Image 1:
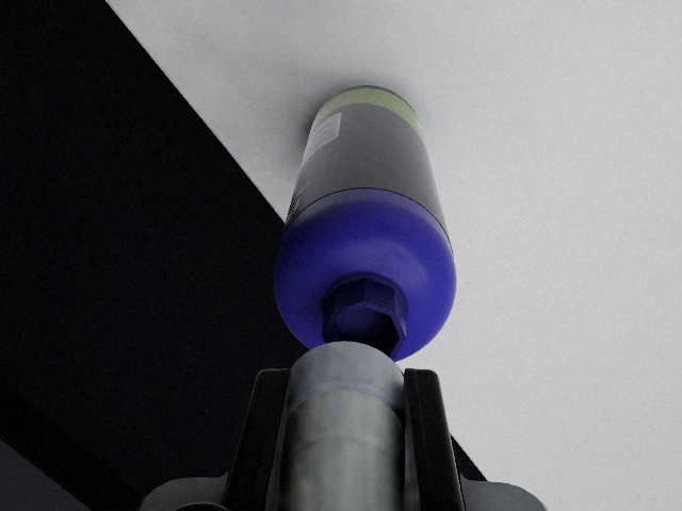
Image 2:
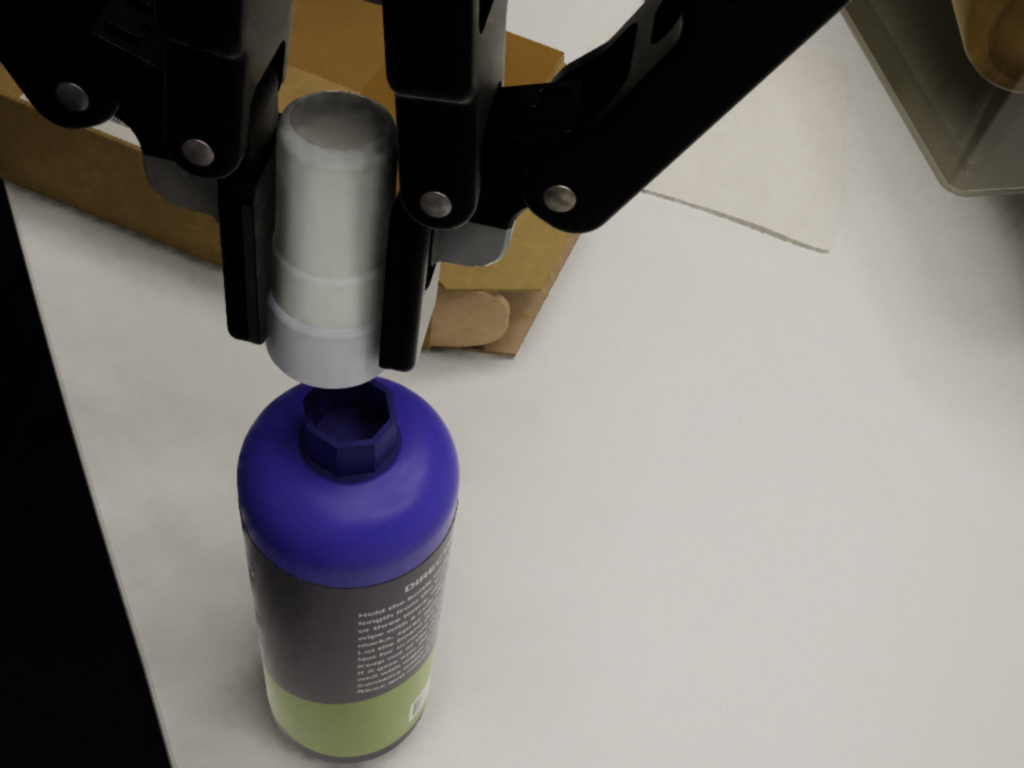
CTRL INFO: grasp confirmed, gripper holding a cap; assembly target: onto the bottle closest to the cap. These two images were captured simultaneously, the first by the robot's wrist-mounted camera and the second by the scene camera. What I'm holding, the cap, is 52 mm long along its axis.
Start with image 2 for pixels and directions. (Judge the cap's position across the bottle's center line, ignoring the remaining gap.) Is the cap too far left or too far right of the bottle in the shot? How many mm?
Left, 3.4 mm
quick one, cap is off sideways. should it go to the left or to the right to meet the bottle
to the right
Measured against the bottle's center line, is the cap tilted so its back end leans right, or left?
Right
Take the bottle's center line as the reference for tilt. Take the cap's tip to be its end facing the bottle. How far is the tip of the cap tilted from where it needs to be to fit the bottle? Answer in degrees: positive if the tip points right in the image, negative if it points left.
-2°
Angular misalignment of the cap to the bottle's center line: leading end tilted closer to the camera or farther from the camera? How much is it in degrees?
4 degrees closer
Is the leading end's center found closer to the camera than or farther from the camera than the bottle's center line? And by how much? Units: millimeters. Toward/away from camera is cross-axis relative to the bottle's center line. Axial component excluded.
1.5 mm farther
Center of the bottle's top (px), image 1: [363, 336]
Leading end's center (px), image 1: [345, 391]
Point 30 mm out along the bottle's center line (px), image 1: [362, 426]
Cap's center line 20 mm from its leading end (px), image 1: [342, 458]
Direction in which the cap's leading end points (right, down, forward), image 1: [0.03, -0.40, 0.92]
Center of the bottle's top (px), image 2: [350, 408]
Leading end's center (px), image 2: [332, 340]
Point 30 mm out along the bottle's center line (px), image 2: [350, 315]
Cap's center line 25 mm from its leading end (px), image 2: [334, 244]
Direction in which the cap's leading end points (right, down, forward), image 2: [-0.14, 0.65, 0.75]
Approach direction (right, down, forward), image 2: [-0.12, 0.59, 0.80]
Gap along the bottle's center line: 20.6 mm
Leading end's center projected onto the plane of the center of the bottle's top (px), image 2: [333, 403]
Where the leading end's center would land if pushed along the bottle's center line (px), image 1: [348, 334]
